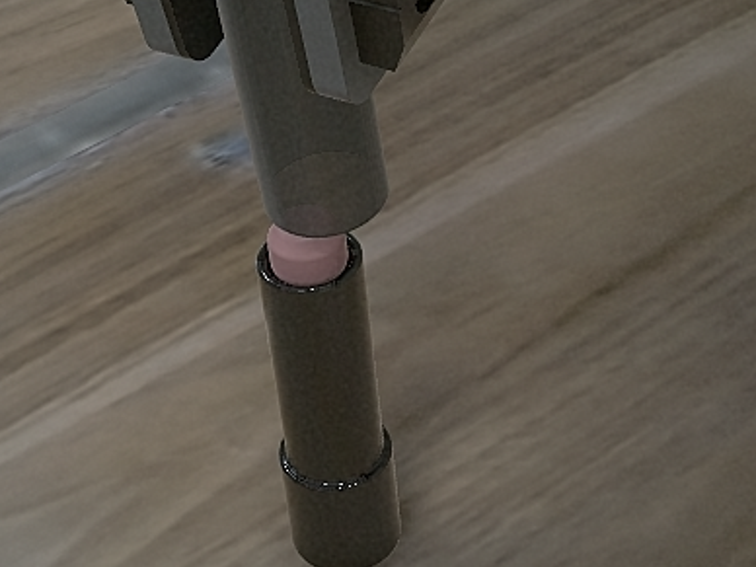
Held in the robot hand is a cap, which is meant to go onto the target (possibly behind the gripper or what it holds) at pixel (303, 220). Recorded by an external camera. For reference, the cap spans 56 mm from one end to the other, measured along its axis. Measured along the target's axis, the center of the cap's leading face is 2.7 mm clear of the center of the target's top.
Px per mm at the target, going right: 6.8
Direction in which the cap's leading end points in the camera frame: [0.17, 0.70, 0.69]

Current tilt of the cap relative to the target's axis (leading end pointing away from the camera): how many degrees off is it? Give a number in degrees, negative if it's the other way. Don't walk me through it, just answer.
5

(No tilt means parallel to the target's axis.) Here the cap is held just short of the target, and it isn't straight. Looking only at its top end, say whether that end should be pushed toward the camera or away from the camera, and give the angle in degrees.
Away from the camera, 5°
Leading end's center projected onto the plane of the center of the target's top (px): (327, 208)

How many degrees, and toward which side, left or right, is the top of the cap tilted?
3 degrees, left

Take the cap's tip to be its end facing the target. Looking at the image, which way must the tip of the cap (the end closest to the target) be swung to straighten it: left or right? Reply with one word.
left
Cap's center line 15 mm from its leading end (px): (310, 115)

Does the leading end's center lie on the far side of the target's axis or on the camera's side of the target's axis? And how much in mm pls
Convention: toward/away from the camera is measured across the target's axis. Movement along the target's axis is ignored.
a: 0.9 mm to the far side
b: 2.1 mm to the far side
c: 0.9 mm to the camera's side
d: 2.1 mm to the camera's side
b

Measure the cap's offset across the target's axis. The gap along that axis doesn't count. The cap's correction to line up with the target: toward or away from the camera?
Toward
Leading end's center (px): (325, 193)
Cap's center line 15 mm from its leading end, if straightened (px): (315, 109)
